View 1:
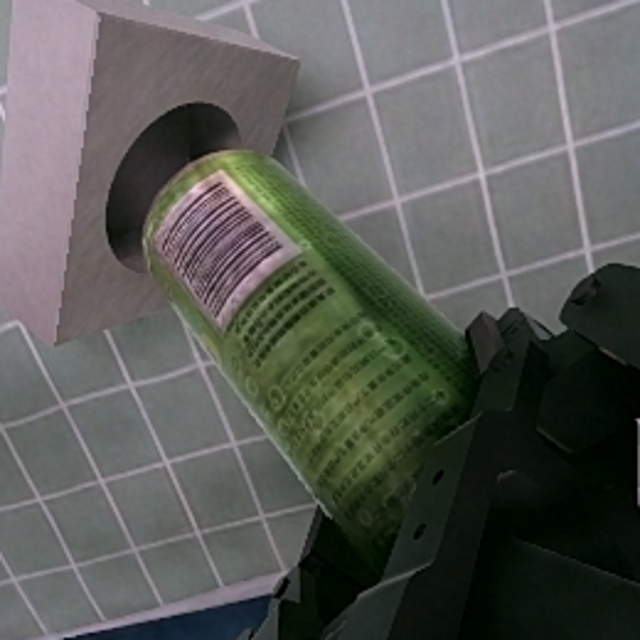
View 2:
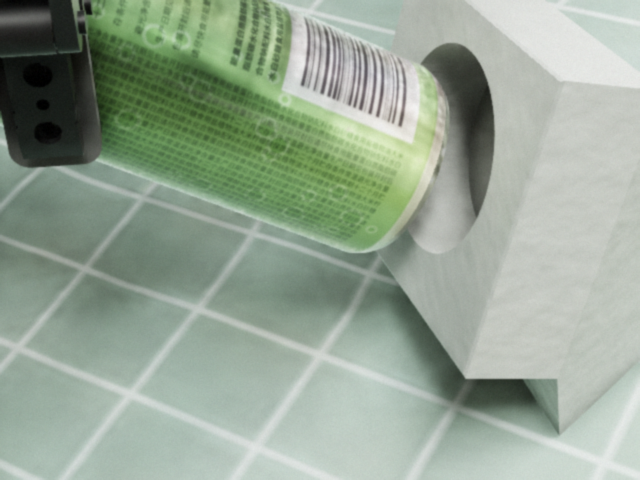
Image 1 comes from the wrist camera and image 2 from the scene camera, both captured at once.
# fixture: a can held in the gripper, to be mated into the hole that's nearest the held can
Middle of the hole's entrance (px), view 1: [181, 194]
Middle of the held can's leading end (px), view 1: [213, 219]
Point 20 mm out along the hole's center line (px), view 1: [227, 222]
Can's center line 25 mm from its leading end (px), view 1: [254, 264]
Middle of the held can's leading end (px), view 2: [398, 165]
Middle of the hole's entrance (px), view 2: [440, 148]
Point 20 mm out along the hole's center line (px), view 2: [376, 143]
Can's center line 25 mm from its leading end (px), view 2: [323, 134]
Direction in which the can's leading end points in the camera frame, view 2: [0.86, 0.31, 0.40]
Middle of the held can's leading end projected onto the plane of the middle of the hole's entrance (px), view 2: [424, 166]
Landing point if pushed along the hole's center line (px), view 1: [195, 207]
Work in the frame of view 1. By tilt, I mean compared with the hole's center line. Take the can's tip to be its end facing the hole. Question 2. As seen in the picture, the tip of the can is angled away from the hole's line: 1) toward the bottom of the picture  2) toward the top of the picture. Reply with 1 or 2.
2
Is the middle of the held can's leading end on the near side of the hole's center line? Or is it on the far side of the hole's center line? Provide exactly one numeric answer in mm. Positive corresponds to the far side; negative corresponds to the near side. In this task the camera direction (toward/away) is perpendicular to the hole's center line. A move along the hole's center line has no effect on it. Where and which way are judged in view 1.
10.5
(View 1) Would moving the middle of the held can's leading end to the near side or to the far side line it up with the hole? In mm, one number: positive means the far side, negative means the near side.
-10.5
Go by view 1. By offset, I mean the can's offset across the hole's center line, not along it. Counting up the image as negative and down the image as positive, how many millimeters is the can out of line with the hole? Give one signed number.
+1.4 mm
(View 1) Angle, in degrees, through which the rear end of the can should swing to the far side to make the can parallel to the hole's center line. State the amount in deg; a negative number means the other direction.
11
